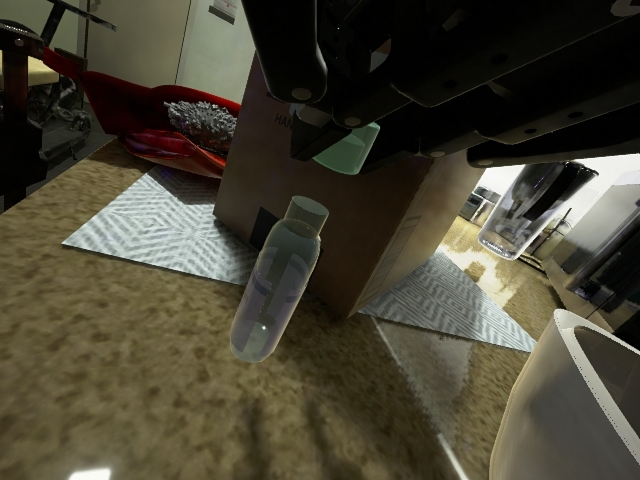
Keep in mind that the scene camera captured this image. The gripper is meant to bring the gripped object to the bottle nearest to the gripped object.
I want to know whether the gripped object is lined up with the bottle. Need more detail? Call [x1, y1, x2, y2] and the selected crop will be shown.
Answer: [260, 130, 390, 260]
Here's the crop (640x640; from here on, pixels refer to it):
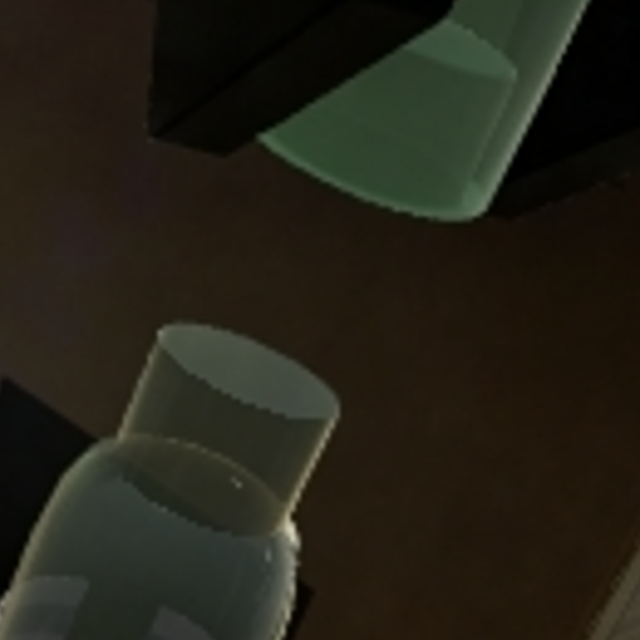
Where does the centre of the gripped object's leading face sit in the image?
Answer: (361, 155)
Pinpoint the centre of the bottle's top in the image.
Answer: (250, 370)
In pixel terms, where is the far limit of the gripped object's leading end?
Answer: (374, 123)
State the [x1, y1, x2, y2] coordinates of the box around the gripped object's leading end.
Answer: [233, 93, 485, 222]
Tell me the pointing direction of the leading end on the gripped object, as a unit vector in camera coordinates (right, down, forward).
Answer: [-0.36, 0.78, 0.51]
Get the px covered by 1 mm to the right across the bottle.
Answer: 10.4
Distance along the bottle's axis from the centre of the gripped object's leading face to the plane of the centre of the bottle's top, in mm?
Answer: 23 mm
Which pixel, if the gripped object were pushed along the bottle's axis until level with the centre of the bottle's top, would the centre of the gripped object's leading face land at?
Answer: (261, 378)
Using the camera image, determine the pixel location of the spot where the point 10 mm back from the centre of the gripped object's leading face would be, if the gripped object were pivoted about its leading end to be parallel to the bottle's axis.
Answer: (409, 47)
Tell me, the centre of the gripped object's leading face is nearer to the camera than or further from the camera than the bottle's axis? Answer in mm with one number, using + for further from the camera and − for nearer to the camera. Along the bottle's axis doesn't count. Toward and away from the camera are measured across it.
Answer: -1
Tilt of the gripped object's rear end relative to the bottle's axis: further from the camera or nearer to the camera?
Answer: Nearer
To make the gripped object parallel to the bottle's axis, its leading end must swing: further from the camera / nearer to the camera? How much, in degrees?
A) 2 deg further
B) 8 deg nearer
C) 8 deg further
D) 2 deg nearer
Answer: B
